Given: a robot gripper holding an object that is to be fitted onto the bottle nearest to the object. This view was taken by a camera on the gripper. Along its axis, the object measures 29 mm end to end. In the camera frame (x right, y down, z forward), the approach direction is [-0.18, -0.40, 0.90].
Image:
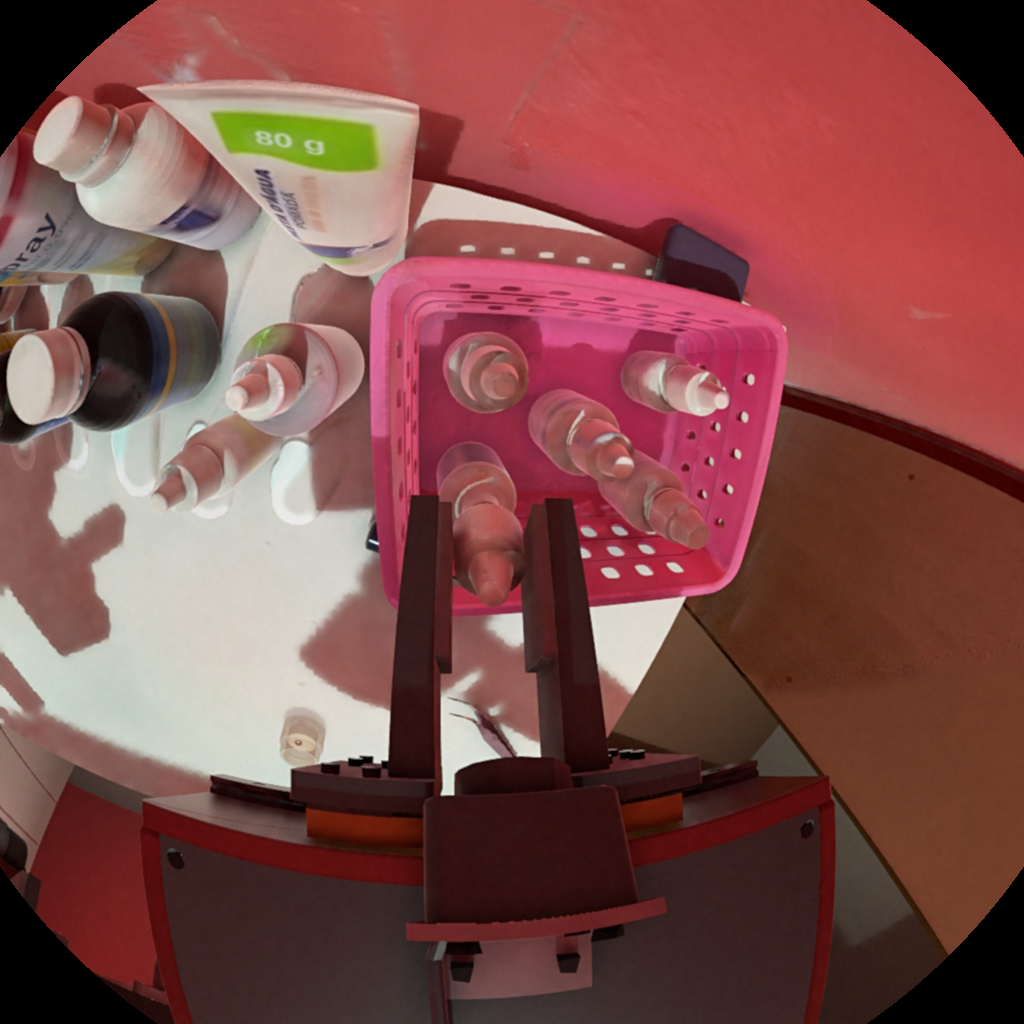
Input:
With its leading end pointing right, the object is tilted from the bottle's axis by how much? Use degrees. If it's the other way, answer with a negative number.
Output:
5
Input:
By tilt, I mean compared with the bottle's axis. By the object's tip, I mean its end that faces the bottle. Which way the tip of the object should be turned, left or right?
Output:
It should be turned to the left.
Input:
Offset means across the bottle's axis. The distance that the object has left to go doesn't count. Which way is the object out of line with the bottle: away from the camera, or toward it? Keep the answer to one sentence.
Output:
It is out of line toward the camera.
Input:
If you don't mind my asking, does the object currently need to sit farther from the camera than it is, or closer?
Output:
farther
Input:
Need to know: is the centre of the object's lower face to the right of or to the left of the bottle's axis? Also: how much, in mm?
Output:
Left, 0.5 mm
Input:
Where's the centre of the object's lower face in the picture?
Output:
(486, 535)
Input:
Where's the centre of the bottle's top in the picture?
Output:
(483, 519)
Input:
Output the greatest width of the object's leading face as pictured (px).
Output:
71 px
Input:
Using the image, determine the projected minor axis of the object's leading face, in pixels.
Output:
63 px
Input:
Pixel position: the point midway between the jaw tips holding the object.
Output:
(488, 526)
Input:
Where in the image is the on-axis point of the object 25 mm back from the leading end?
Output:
(492, 585)
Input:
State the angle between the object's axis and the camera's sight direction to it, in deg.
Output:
27°
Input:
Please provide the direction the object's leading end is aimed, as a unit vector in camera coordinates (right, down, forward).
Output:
[-0.10, -0.41, 0.91]
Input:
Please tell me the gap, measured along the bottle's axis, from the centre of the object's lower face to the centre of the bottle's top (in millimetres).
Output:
28.3 mm
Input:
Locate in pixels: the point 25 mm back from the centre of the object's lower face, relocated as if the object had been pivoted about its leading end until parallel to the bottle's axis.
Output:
(501, 584)
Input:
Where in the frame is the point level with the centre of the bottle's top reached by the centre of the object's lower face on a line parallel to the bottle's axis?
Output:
(475, 498)
